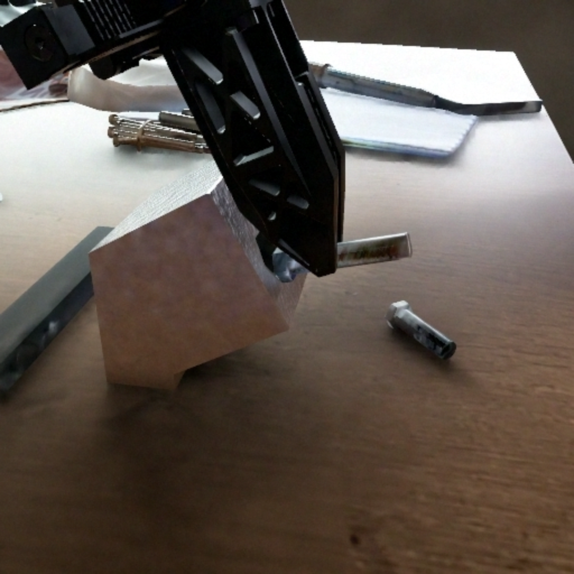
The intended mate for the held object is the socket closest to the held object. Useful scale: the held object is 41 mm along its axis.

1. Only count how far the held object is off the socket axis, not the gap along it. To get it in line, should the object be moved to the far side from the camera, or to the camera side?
To the far side from the camera, 3 mm.
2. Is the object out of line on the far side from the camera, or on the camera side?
On the camera side, 3 mm.
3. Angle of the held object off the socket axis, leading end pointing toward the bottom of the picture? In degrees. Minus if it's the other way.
-14
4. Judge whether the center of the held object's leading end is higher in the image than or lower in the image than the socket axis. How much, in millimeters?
lower, 4 mm
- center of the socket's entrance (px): (270, 253)
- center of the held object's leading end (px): (279, 264)
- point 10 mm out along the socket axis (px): (297, 241)
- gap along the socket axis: 3 mm
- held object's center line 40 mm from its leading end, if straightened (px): (398, 212)
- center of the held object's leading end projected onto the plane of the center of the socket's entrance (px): (271, 267)
